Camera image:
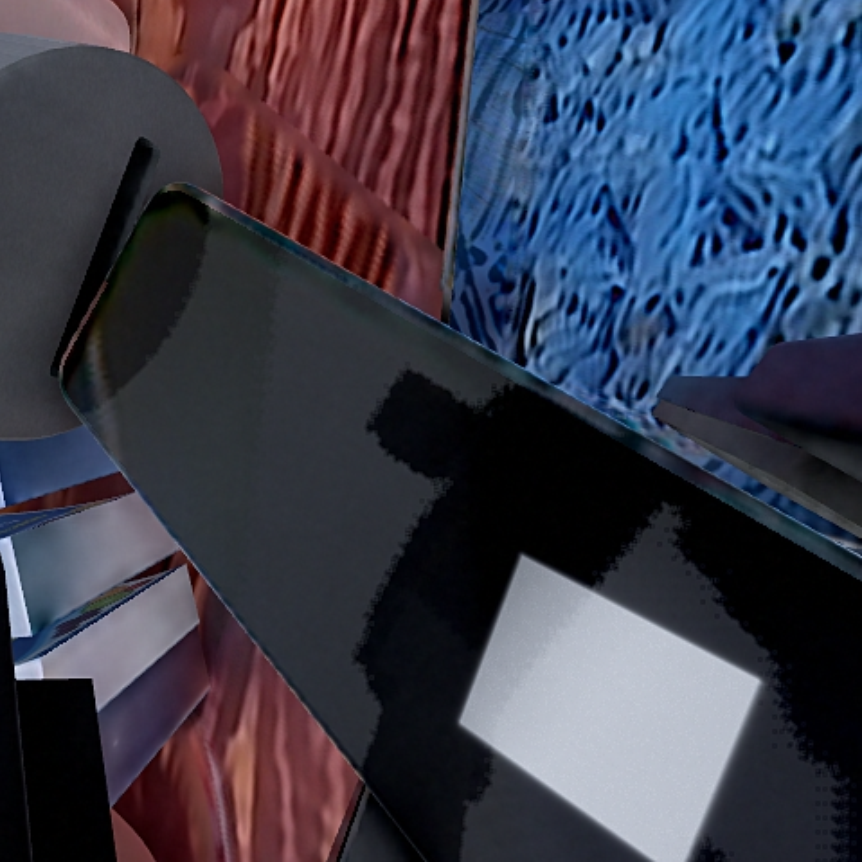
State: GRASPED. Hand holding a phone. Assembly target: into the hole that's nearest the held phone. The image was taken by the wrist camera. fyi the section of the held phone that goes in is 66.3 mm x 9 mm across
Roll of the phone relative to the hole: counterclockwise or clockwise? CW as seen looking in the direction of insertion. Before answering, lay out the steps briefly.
Across its leading end, its midline runs from (66, 366) to (165, 189)
Matched to the hole, that would run from (63, 366) to (168, 190)
So it's rolled about 3° counterclockwise
Final answer: Counterclockwise
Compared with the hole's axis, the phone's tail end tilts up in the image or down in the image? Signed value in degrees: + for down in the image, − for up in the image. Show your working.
Leading end at (114, 280)
50 mm back along its center line: (251, 397)
If it were straight, that would be at (275, 351)
The difference has a component of 52.4 px down in the image
At about 4.64 px/mm, that's 52.4 / 4.64 = 11.3 mm
Its tail end leans asin(11.3 / 50) = 13° that way, so its leading end points up in the image
Final answer: 13
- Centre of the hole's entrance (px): (106, 259)
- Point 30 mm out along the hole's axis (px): (193, 295)
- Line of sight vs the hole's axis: 46°
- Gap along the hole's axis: 6.0 mm
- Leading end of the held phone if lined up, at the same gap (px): (122, 266)
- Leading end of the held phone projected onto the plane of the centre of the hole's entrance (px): (98, 273)
